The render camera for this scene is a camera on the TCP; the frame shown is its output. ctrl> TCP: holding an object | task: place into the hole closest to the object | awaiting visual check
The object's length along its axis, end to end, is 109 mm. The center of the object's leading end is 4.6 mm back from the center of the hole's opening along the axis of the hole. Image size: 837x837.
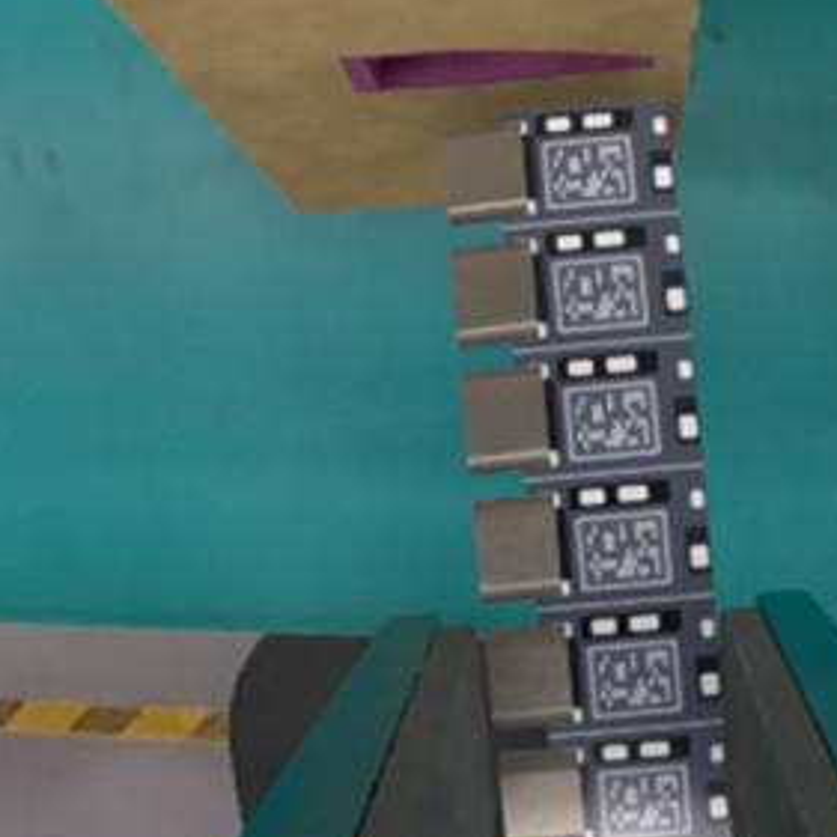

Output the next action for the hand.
Swing the object's tail end 5° left and 3° toward the camera, pivoting on its leading end. Move the object 4.9 mm left. Then slide it straight in.
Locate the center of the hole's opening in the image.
(498, 65)
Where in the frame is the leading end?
(553, 108)
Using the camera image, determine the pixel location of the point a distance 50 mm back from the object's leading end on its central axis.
(613, 679)
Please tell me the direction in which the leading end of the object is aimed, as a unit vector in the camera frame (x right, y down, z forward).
[-0.10, -0.99, -0.08]
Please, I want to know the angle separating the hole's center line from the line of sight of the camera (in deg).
63°
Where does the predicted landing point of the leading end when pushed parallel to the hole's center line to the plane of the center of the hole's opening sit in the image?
(553, 62)
